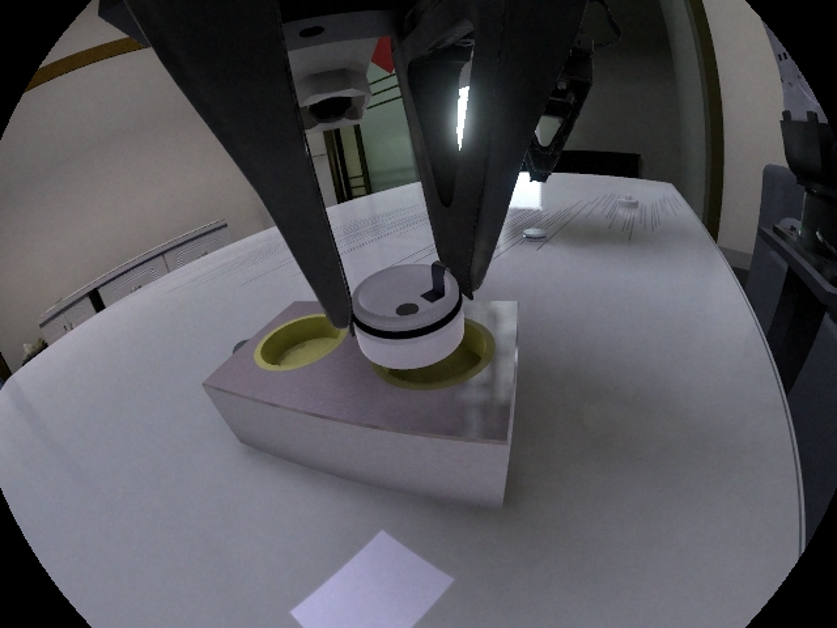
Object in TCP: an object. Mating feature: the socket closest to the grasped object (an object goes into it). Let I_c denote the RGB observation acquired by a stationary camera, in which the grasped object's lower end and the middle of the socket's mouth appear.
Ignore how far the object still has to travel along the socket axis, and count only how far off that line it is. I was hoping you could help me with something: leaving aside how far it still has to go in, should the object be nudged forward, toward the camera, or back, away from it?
forward

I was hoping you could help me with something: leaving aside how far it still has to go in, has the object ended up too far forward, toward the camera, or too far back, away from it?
back

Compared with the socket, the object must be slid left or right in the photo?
Right

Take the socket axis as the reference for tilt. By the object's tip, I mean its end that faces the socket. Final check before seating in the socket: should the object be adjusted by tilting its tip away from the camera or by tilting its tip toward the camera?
It should be adjusted by tilting its tip 8° toward the camera.

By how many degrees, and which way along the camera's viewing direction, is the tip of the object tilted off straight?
8° away from the camera

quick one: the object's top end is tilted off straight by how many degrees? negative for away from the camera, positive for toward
+8°
